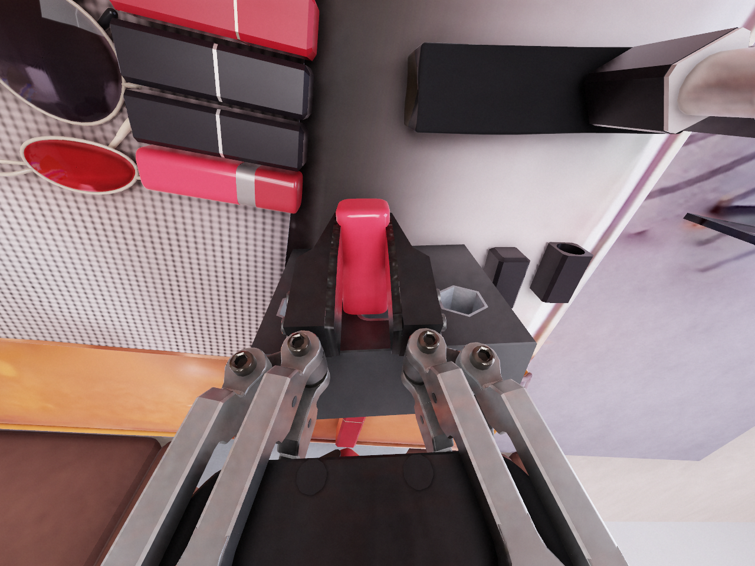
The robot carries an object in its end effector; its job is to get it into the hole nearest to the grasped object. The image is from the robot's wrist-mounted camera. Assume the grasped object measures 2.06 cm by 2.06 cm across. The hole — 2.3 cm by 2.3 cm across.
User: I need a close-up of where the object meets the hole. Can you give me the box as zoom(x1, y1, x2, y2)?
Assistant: zoom(270, 180, 450, 360)
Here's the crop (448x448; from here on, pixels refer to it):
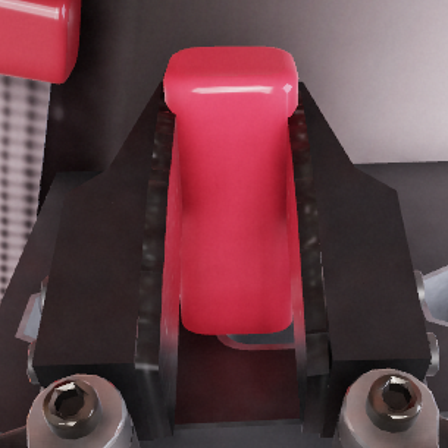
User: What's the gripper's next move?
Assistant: Tilt the object's rear end 2 degrees toward the camera, pivoting on its leading end. Shift the object 8.4 mm right and 2.1 mm away from the camera. Then slide it straight in.
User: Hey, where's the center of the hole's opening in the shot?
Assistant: (281, 305)
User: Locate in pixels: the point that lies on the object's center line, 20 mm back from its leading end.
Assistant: (235, 207)
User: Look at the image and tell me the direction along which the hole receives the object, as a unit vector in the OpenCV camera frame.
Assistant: [0.00, 0.84, 0.55]
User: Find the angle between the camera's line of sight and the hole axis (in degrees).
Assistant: 53 degrees
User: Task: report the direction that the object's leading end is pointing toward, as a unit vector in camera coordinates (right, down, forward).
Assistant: [0.00, 0.86, 0.51]
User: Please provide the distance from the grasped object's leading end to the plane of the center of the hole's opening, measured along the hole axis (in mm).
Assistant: 2.7 mm
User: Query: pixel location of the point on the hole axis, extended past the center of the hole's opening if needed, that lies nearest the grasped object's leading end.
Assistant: (281, 294)
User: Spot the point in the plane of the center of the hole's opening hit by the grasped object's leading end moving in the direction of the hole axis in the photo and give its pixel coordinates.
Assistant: (237, 312)
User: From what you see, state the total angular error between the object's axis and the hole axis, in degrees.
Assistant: 2 degrees
